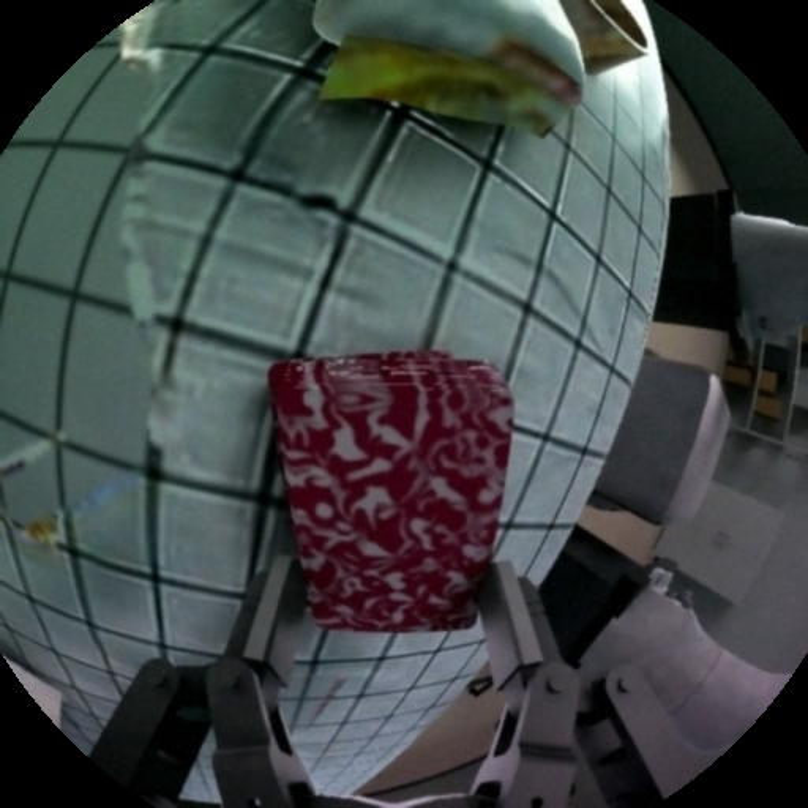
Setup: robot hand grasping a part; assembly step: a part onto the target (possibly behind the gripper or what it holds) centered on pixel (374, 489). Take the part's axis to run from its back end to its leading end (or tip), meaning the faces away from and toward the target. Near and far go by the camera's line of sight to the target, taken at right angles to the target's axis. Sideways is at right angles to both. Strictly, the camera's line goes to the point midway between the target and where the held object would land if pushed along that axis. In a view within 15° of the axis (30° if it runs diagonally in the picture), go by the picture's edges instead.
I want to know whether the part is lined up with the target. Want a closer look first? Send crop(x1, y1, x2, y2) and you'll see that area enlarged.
crop(120, 240, 580, 700)
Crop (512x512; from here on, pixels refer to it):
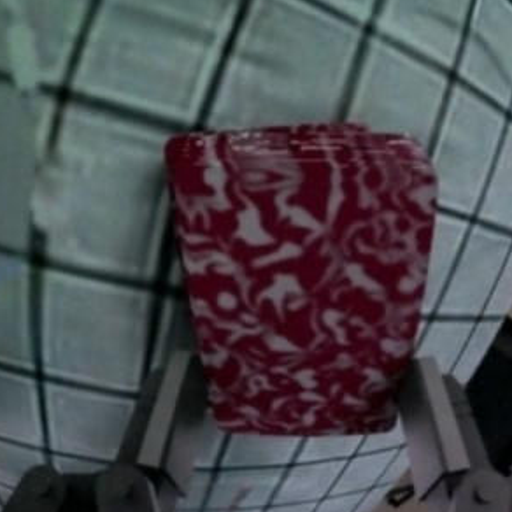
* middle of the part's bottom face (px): [301, 301]
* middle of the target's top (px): [283, 276]
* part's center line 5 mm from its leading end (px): [300, 312]
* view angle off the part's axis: 32.6°
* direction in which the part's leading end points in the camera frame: [-0.03, -0.24, 0.97]
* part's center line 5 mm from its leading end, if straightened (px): [308, 311]
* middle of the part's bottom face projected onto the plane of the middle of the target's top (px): [284, 277]
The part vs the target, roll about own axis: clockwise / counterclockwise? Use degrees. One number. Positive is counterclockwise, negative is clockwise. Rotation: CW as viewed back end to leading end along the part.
-1.6
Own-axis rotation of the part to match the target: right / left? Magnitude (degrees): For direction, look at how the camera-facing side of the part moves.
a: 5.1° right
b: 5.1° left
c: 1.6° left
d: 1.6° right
c
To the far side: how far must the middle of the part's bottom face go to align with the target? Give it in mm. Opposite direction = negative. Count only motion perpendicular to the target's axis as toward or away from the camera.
-0.4
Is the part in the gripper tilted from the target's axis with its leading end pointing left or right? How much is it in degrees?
right, 18.2°
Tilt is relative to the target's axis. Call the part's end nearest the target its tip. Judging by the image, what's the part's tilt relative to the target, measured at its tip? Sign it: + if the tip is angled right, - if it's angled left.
18.2°
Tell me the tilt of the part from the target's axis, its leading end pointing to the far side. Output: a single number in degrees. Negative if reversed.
11.0
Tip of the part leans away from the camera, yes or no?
Yes
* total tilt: 21.2°
